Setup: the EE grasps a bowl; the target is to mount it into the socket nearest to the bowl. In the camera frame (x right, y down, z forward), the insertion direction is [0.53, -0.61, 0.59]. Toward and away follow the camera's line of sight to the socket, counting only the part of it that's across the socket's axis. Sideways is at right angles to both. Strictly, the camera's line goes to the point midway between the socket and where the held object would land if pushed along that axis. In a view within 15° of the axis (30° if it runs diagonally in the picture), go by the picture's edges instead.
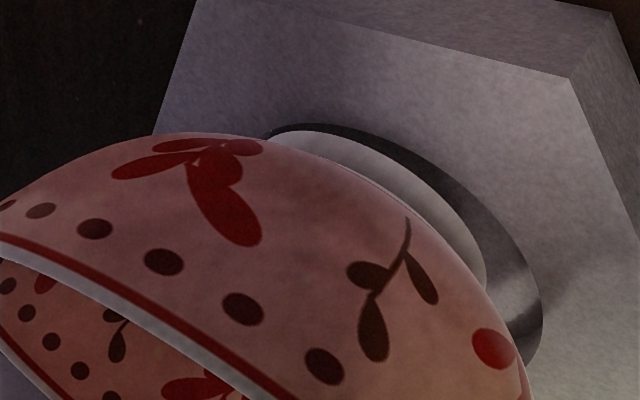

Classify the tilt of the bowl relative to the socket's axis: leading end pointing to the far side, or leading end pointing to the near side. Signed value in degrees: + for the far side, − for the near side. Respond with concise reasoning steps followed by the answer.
If it were straight, the bowl would be seen about 54° from end-on
It's seen about 60° from end-on
Its tail end leans 60 - 54 = 6° to the far side, so its leading end points to the near side
=> -6
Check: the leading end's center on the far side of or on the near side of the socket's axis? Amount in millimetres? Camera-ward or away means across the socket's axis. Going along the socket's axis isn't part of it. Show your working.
Leading end at (362, 232), socket at (373, 268)
Gap along the axis ≈ 4.7 mm
Pushed straight in, it lands at (373, 217)
Its miss has a component of 40.6 px to the near side
Scale that way ≈ 2.67 px/mm
Offset = 40.6 / 2.67 = 15.2 mm
=> near side, 15.2 mm
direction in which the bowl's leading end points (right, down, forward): [0.52, -0.69, 0.50]
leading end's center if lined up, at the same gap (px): (362, 282)
